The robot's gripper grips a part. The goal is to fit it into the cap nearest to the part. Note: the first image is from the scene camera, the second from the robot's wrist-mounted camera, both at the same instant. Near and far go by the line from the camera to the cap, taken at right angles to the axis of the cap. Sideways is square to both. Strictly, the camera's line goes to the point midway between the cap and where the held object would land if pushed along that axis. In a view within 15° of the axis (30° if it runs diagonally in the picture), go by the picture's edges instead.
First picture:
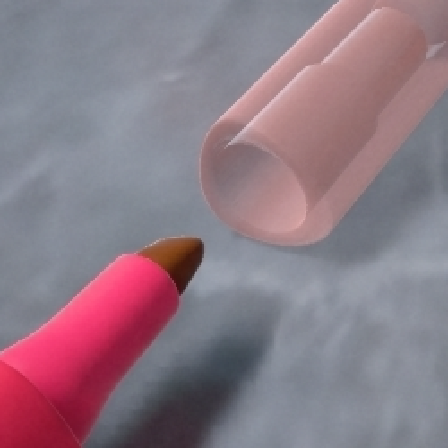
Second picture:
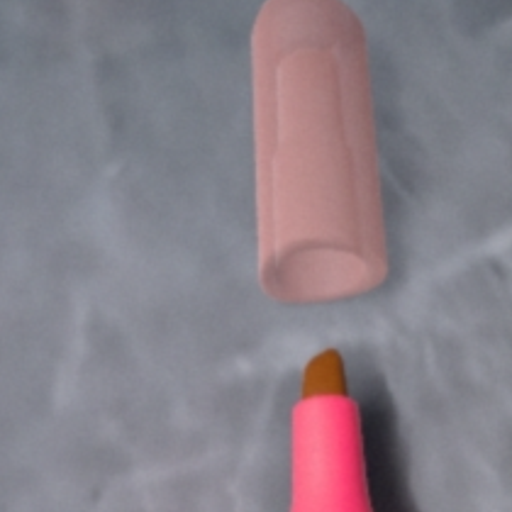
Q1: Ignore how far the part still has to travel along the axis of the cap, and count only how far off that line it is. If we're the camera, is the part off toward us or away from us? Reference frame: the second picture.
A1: toward us
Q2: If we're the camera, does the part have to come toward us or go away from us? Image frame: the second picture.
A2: away from us
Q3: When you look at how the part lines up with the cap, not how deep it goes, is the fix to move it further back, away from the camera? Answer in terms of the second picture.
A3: Yes
